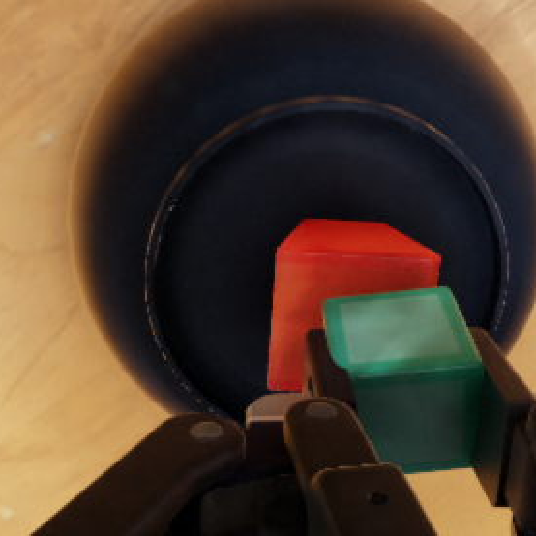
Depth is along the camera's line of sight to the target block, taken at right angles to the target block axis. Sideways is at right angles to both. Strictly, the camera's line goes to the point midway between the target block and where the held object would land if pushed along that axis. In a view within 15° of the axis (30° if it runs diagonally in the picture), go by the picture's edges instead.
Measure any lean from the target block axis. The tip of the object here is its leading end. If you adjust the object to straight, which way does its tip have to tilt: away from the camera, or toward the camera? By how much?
Away from the camera, 9 degrees

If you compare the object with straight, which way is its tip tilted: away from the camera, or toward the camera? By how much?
Toward the camera, 9 degrees

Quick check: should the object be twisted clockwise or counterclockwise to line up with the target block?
clockwise

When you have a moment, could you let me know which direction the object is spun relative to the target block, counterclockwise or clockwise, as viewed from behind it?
Counterclockwise

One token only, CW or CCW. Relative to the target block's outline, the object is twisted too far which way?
CCW

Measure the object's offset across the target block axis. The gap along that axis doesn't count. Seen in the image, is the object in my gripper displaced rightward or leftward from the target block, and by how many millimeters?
Rightward, 6.2 mm

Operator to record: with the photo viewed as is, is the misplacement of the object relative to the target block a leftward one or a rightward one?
Rightward

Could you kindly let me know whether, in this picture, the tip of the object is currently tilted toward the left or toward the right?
The tip is tilted toward the right.

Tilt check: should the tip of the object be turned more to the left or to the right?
left
